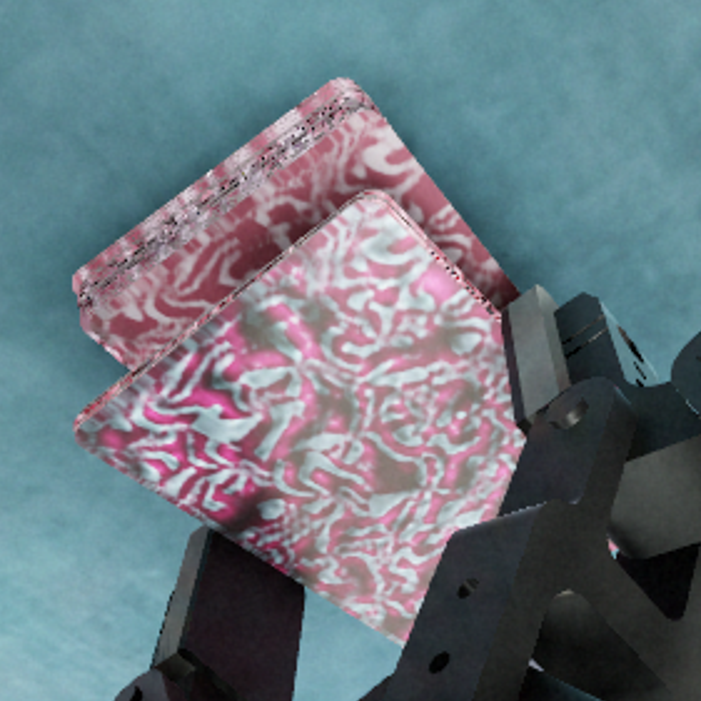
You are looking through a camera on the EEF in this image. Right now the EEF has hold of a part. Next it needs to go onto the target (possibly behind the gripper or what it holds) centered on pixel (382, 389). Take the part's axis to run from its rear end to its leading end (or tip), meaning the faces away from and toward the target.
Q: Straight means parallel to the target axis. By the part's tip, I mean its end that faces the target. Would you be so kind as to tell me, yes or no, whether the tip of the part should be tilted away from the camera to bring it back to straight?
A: Yes
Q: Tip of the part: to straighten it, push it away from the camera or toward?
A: Away
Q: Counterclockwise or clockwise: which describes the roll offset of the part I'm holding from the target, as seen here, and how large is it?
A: Counterclockwise, 3°.
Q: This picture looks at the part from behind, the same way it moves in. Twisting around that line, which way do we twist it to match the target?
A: Clockwise.
